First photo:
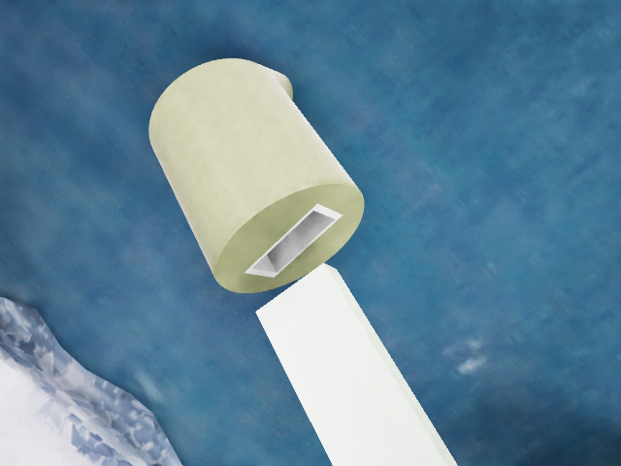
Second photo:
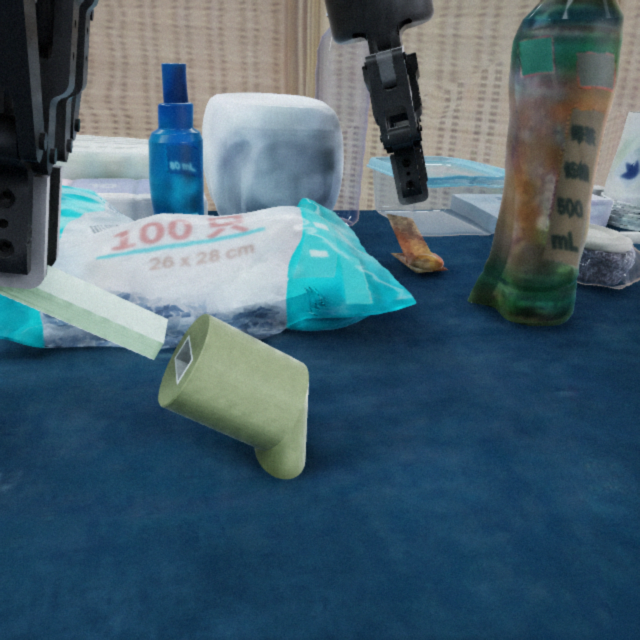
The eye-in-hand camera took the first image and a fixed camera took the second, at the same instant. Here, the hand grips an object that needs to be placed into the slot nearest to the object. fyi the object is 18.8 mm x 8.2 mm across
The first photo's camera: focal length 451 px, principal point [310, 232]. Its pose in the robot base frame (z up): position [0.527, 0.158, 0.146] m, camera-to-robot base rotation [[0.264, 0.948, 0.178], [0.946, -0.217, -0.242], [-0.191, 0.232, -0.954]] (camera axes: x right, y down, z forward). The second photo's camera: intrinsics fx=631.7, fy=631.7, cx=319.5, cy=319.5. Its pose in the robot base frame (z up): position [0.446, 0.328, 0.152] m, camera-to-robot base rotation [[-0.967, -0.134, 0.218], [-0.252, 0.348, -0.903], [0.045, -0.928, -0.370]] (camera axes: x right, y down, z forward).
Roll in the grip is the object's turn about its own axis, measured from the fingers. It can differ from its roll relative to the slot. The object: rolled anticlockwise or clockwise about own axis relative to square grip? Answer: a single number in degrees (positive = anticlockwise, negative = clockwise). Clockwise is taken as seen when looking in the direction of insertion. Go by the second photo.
-9
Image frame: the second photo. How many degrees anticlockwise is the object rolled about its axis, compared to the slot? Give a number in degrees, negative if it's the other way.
-9
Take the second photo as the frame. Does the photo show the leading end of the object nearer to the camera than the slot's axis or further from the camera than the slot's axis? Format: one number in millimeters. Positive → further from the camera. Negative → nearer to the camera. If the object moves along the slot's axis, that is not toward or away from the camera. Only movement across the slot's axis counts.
+3.8
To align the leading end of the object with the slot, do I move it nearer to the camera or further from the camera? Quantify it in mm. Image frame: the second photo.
3.8 mm nearer
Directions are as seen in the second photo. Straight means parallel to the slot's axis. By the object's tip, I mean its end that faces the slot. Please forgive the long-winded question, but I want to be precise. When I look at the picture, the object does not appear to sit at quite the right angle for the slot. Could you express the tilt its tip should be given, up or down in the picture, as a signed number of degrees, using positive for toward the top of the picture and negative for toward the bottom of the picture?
-2°
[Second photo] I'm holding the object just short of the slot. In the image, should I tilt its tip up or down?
Down
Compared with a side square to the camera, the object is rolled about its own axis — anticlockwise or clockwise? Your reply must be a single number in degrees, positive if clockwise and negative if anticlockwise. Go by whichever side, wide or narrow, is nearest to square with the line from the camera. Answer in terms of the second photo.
+29
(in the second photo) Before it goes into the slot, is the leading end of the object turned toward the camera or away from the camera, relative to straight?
toward
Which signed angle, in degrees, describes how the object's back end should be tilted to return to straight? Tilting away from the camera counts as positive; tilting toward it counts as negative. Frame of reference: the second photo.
-3°
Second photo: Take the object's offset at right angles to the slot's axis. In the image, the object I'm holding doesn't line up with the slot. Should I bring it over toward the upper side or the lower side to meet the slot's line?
lower
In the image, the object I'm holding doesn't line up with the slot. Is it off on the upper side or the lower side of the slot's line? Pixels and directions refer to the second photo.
upper
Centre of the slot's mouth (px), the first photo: [293, 243]
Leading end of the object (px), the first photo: [296, 290]
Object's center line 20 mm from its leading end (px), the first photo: [341, 370]
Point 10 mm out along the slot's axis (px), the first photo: [314, 277]
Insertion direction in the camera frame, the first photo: [-0.48, -0.74, 0.46]
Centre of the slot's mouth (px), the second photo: [183, 358]
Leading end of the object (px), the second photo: [161, 339]
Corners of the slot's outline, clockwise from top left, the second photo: [188, 338], [191, 359], [177, 381], [175, 358]
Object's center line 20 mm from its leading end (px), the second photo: [111, 317]
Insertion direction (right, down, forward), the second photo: [0.80, 0.45, 0.39]
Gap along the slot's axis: 10.3 mm
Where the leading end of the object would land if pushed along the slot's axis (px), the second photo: [184, 350]
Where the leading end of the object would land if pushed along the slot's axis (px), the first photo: [276, 254]
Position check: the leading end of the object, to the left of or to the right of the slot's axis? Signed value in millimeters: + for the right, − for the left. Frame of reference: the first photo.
-4.9
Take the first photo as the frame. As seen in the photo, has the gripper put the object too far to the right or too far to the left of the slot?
It has put it too far to the left.
